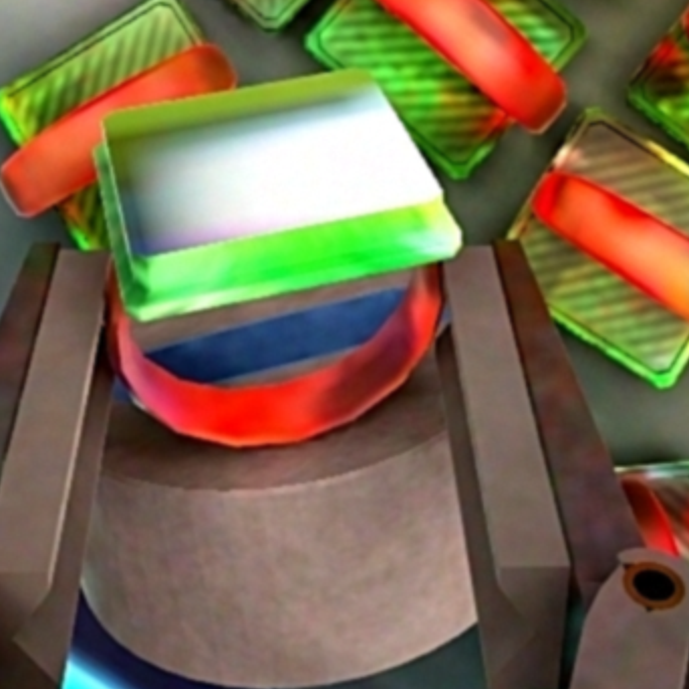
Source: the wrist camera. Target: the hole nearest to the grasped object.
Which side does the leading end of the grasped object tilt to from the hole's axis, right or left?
Left
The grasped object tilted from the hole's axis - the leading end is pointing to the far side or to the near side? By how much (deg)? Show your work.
Leading end at (288, 420)
30 mm back along its center line: (272, 259)
If it were straight, that would be at (258, 243)
The difference has a component of 15.0 px to the near side
At about 3.13 px/mm, that's 15.0 / 3.13 = 4.8 mm
Its rear end leans asin(4.8 / 30) = 9° that way, so its leading end points to the far side
Final answer: Far side, 9°
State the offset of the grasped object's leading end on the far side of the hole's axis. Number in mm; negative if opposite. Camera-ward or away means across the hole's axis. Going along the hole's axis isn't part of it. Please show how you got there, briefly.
Leading end at (288, 420), hole at (280, 340)
Gap along the axis ≈ 1.1 mm
Pushed straight in, it lands at (289, 427)
Its miss has a component of 86.6 px to the near side
Scale that way ≈ 3.36 px/mm
Offset = 86.6 / 3.36 = 25.8 mm
Final answer: -25.8
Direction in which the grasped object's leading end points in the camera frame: [0.07, 0.90, 0.44]
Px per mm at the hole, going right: 5.9
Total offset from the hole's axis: 25.8 mm
